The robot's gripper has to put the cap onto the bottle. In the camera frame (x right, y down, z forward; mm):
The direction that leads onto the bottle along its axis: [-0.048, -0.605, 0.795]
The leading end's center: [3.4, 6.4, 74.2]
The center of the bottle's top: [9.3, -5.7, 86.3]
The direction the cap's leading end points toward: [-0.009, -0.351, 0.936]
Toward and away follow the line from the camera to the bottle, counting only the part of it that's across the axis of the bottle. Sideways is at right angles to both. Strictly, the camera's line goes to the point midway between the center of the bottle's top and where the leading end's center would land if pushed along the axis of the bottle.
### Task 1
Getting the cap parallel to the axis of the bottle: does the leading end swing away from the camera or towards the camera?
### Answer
Towards
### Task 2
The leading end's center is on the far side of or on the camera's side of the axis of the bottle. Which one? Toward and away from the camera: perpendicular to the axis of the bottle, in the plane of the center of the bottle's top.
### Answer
Far side
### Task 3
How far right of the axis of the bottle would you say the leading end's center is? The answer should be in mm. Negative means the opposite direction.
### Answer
-7
